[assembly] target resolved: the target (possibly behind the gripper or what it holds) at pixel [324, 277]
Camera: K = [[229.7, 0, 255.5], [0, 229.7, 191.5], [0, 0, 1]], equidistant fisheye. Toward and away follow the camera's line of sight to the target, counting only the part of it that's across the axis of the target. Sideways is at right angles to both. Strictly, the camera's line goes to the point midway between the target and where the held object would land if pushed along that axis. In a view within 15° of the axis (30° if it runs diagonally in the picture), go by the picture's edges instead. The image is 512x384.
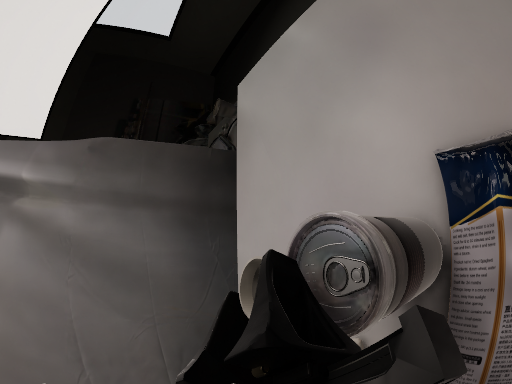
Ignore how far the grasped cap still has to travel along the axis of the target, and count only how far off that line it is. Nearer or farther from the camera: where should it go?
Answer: nearer
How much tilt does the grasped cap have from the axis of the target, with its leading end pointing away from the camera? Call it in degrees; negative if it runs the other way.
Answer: 6
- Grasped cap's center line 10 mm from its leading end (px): [257, 289]
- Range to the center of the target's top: 13.0 cm
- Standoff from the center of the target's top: 14 mm
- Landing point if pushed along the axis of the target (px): [288, 286]
